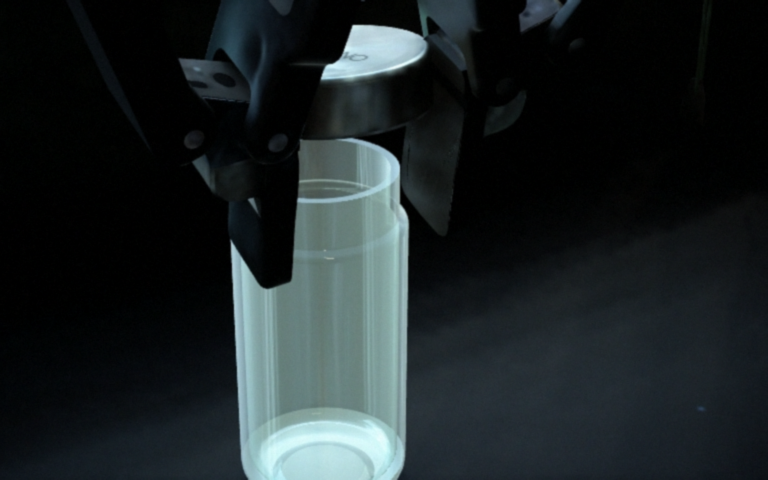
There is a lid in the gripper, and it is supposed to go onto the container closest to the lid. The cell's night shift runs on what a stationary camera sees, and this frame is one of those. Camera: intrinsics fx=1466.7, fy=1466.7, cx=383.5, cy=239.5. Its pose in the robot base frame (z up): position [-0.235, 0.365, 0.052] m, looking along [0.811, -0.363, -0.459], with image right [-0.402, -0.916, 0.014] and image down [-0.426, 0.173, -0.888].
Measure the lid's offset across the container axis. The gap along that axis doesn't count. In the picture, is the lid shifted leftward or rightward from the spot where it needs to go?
It's shifted rightward.
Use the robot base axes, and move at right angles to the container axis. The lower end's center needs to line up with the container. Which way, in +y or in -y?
+y
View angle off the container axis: 65.5°
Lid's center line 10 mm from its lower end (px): (333, 65)
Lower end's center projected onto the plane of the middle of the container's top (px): (337, 175)
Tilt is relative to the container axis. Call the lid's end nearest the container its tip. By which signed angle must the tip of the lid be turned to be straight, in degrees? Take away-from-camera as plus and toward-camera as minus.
+4.2°
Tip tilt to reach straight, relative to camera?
4.2° away from the camera.
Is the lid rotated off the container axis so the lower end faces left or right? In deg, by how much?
4.4° right
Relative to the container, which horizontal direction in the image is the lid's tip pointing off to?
Right
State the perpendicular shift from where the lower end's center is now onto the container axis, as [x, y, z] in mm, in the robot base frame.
[6.0, 2.3, 0.0]
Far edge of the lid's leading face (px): (337, 79)
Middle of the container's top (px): (318, 167)
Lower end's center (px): (337, 107)
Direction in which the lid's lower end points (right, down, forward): [0.06, 0.92, 0.40]
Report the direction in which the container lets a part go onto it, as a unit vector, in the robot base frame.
[0.00, 0.00, -1.00]
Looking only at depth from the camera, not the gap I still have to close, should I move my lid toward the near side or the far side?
Toward the far side.
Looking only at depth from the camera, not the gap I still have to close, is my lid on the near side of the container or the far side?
It's on the near side.
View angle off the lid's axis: 72.0°
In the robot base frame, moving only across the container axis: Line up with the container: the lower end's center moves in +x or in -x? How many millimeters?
6.0 mm +x
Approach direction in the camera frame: [-0.01, 0.89, 0.46]
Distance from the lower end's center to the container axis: 6.5 mm
